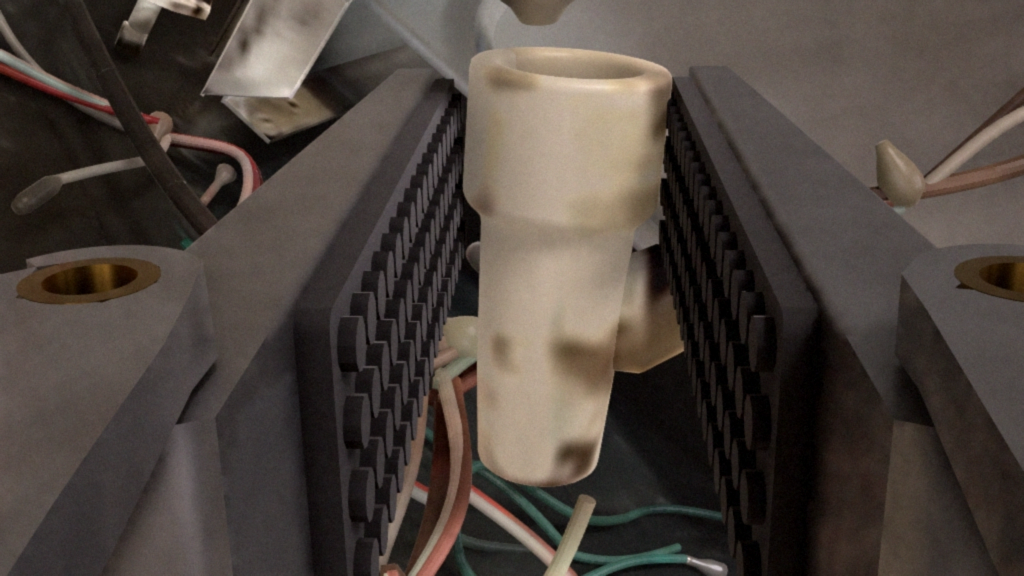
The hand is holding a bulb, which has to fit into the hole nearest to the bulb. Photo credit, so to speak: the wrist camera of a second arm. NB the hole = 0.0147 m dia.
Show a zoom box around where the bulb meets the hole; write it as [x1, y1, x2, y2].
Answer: [340, 0, 730, 390]
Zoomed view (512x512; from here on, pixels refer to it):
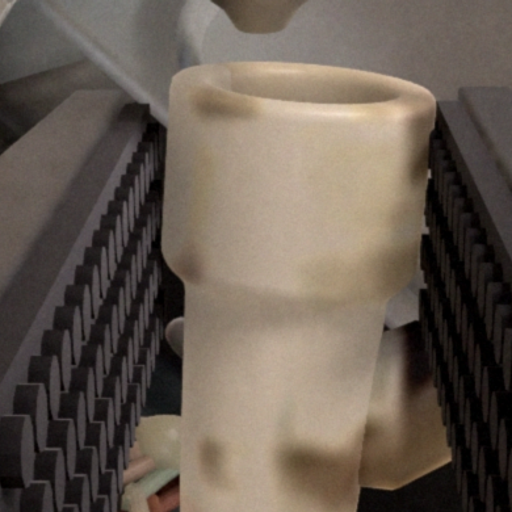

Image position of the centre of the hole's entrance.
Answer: (303, 83)

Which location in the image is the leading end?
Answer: (261, 28)

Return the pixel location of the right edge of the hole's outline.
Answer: (398, 90)

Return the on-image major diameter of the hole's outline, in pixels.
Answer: 190

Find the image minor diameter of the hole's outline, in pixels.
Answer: 33

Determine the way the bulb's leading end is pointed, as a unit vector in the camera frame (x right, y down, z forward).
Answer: [0.03, 0.87, 0.50]

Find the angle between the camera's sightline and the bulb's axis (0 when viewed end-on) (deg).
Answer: 73

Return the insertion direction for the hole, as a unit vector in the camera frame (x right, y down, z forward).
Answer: [-0.07, 0.93, 0.35]

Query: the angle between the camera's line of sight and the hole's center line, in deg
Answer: 80

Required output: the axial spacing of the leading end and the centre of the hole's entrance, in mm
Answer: 5

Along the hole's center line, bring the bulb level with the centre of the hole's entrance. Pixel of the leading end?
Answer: (256, 88)

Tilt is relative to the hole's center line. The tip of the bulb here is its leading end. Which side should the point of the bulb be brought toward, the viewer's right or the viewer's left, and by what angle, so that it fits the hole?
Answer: The viewer's left, 5°

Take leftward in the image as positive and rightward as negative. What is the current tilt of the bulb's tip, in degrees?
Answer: -5°

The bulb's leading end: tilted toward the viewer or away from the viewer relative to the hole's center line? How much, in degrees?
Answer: 9 degrees away

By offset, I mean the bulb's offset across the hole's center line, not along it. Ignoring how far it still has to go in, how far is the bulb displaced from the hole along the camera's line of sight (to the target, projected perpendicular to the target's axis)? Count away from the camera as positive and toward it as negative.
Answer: -4 mm
